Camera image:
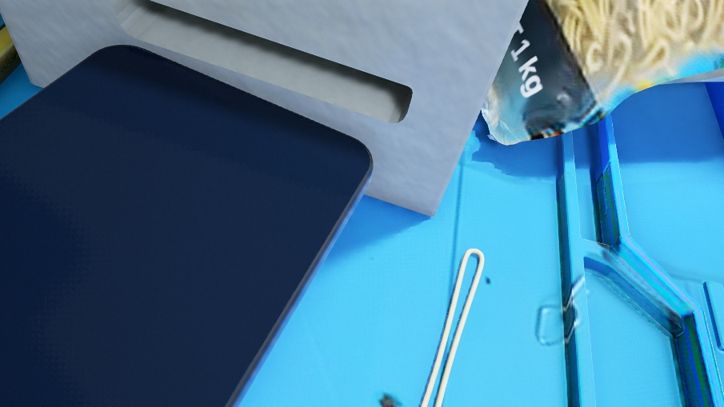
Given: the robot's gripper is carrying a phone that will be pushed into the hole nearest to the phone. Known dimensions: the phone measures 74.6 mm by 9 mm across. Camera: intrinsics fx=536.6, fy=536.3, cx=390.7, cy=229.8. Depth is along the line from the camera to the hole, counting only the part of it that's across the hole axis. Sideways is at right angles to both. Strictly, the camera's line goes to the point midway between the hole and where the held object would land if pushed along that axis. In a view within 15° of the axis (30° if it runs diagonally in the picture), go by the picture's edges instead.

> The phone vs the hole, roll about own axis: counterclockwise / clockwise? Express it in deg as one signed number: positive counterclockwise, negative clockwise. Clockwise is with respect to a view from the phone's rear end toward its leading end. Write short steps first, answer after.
Across its leading end, its midline runs from (131, 53) to (368, 154)
Matched to the hole, that would run from (131, 52) to (368, 154)
So it's rolled about 0°
=> 0
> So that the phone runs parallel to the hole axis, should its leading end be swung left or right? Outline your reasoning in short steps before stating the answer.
Leading end at (247, 102)
50 mm back along its center line: (114, 244)
If it were straight, that would be at (144, 259)
The difference has a component of 33.0 px left
At about 5.47 px/mm, that's 33.0 / 5.47 = 6.0 mm
Its rear end leans asin(6.0 / 50) = 7° that way, so its leading end points right
=> Left
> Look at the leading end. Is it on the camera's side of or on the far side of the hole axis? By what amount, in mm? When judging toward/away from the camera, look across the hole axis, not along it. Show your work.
Leading end at (247, 102), hole at (262, 59)
Gap along the axis ≈ 10.1 mm
Pushed straight in, it lands at (263, 79)
Its miss has a component of 14.6 px away from the camera
Scale that way ≈ 2.77 px/mm
Offset = 14.6 / 2.77 = 5.3 mm
=> Far side, 5.3 mm
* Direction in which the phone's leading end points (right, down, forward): [0.36, -0.70, 0.62]
